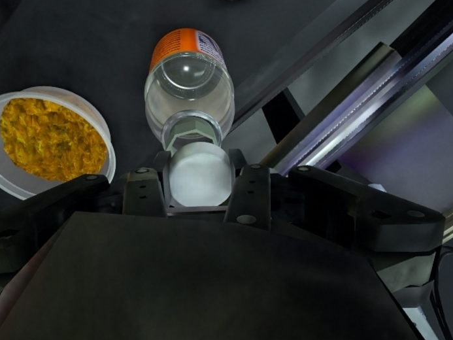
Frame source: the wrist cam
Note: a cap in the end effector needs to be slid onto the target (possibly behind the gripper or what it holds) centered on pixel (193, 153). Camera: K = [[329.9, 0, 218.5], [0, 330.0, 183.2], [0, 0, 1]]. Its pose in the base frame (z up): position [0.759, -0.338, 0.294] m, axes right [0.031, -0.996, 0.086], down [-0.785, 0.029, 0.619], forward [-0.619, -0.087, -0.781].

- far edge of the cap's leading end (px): [201, 196]
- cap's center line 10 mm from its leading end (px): [201, 180]
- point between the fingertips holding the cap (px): [201, 168]
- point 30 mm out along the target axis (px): [194, 188]
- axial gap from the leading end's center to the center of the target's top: 4.2 mm
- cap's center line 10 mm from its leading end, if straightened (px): [201, 181]
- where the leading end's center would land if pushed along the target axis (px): [200, 166]
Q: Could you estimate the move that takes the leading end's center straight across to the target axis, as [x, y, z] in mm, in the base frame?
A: [8.5, 3.8, 0.0]
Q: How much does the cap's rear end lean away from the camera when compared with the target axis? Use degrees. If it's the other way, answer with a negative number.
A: -5.0
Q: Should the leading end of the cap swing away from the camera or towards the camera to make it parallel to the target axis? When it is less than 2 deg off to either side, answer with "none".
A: towards
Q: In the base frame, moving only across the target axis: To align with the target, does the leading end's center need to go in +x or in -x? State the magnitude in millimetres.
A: +x, 8.5 mm
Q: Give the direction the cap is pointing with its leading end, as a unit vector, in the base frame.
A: [-0.09, -0.01, -1.00]
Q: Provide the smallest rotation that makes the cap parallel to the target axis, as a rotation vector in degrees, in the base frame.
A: [1, -5, 0]
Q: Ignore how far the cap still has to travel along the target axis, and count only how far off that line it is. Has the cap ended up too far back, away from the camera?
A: Yes
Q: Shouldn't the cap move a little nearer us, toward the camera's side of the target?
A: Yes
